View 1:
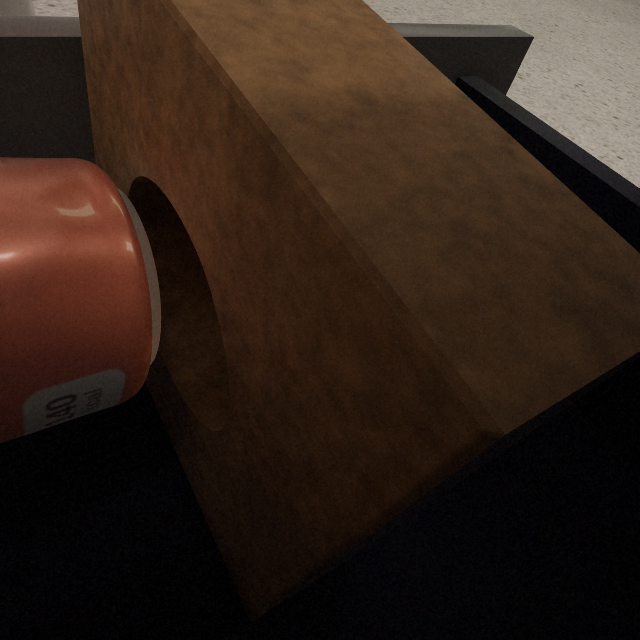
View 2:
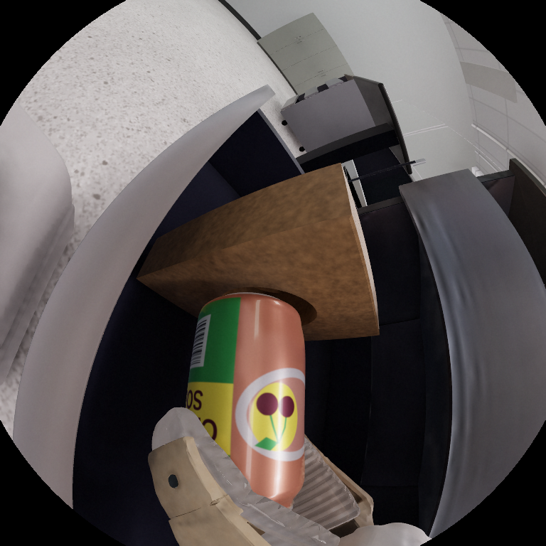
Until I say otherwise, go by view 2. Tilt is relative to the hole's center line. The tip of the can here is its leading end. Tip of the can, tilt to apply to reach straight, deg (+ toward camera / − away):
5°
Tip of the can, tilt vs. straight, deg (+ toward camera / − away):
-5°
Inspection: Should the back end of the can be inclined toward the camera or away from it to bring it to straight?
The back end should be inclined 5° away from the camera.
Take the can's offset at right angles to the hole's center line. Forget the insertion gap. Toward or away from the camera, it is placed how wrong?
Too much toward the camera
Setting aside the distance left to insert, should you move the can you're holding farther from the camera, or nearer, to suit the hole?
Farther
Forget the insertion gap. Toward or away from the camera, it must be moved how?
Away from the camera
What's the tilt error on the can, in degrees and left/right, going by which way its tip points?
7° left
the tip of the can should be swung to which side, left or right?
right
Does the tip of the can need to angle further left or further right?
Further right
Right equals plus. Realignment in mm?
11.5 mm
